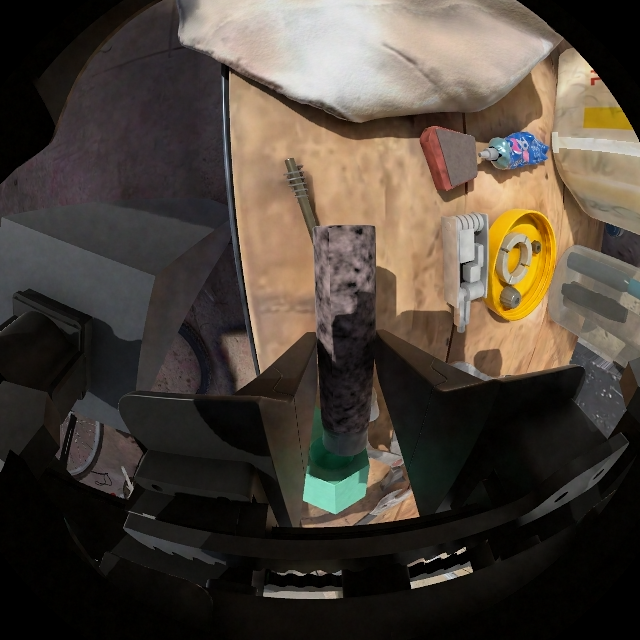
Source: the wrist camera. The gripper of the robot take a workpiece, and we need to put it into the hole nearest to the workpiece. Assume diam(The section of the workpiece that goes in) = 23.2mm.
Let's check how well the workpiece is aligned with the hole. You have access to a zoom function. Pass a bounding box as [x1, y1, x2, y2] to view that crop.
[230, 240, 500, 510]
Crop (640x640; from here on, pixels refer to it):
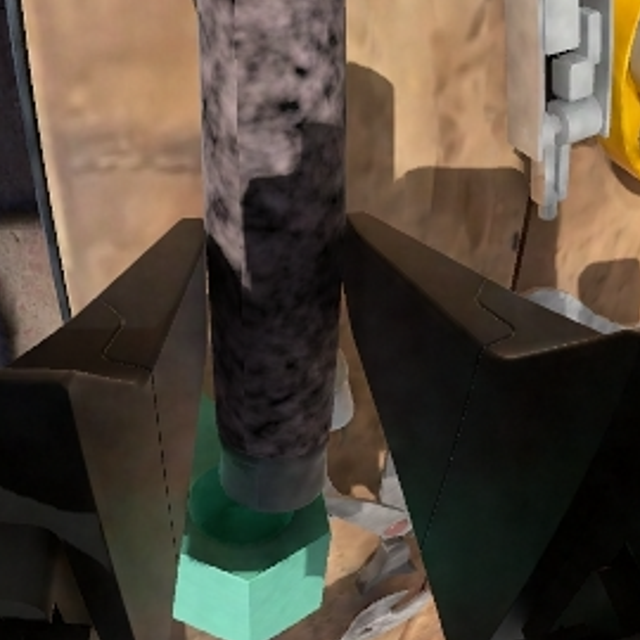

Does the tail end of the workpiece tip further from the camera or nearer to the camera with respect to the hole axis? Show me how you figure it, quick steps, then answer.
Leading end at (273, 478)
50 mm back along its center line: (273, 264)
If it were straight, that would be at (274, 286)
The difference has a component of 24.5 px further from the camera
At about 3.31 px/mm, that's 24.5 / 3.31 = 7.4 mm
Its tail end leans asin(7.4 / 50) = 9° that way, so its leading end points nearer to the camera
=> Further

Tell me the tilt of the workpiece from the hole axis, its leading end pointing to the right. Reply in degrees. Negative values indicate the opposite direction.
0
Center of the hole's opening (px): (241, 501)
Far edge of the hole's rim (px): (241, 461)
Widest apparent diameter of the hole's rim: 107 px
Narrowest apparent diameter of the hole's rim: 84 px
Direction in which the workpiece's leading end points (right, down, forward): [0.04, 0.95, 0.30]
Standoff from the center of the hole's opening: 8.3 mm
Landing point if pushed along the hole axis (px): (272, 501)
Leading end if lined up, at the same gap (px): (240, 478)
